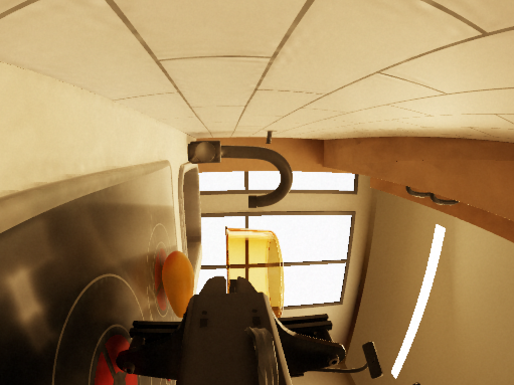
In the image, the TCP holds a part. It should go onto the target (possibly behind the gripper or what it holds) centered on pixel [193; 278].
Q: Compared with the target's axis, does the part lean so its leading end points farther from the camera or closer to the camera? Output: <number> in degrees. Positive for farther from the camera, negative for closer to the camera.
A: 0
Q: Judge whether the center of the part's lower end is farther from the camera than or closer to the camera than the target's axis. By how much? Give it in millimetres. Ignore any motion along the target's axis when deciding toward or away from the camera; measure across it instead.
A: Can't tell exactly from this view: probably between 11 mm closer and 16 mm farther. I'd look again from closer, or from another side.
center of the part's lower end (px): (226, 280)
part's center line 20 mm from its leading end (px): (252, 279)
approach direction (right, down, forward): [-1.00, 0.03, -0.05]
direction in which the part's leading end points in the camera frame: [-1.00, 0.03, -0.05]
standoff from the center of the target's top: 26 mm
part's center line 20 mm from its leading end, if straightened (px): (252, 279)
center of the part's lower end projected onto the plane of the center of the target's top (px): (193, 281)
